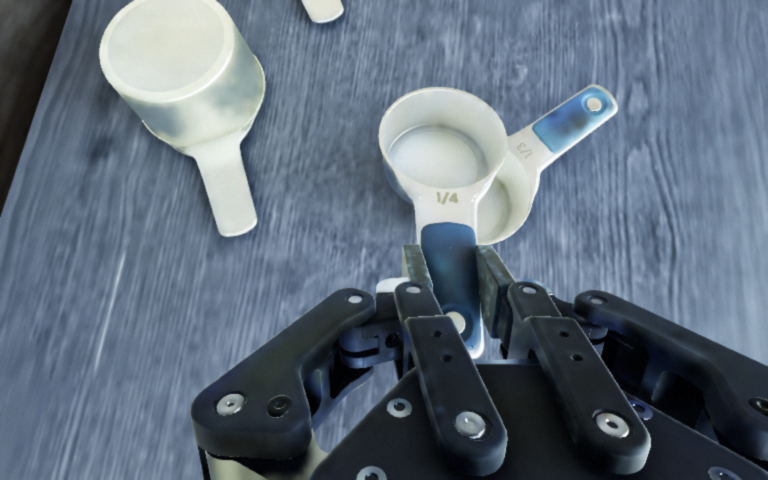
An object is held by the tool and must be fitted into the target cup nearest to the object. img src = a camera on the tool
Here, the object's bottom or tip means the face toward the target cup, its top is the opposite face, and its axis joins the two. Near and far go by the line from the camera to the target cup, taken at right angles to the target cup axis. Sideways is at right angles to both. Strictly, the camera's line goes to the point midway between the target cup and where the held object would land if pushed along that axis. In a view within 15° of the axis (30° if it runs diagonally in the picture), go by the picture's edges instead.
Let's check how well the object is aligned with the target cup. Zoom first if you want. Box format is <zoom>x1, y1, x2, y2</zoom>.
<zoom>280, 0, 630, 350</zoom>
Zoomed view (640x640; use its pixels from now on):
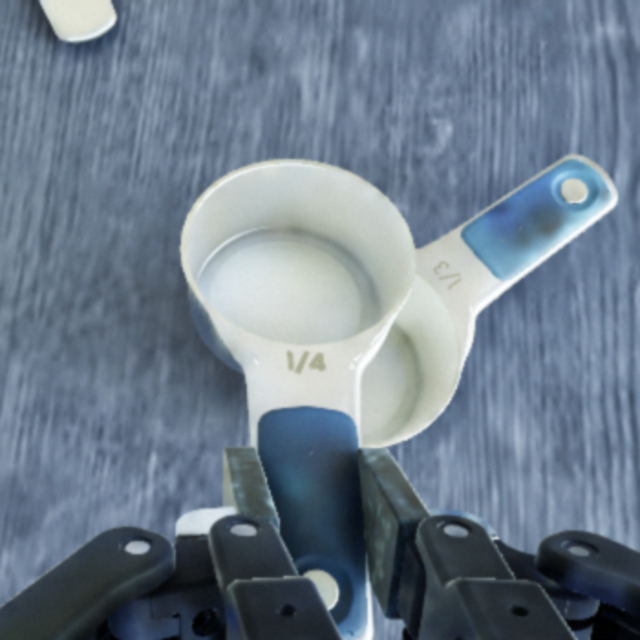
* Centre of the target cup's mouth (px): (356, 344)
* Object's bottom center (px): (284, 303)
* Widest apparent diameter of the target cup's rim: 205 px
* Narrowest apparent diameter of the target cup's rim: 188 px
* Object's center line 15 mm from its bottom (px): (292, 271)
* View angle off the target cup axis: 24°
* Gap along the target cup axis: 18.4 mm
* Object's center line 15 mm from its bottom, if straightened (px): (291, 280)
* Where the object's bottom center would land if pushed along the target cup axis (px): (277, 327)
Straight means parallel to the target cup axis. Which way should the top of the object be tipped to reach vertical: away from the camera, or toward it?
toward
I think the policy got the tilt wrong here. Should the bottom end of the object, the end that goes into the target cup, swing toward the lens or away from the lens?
away
